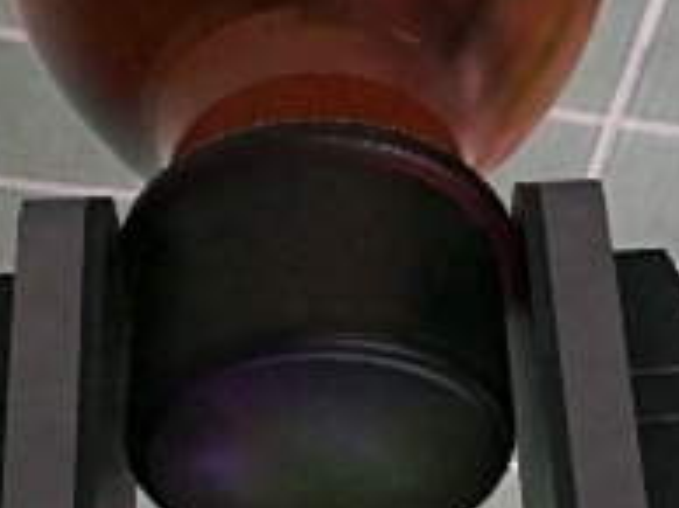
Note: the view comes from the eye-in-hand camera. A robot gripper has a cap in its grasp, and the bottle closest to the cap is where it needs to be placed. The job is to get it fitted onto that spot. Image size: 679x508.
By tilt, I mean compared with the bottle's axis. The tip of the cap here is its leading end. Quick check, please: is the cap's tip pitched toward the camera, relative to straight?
Yes
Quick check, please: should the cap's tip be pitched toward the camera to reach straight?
No
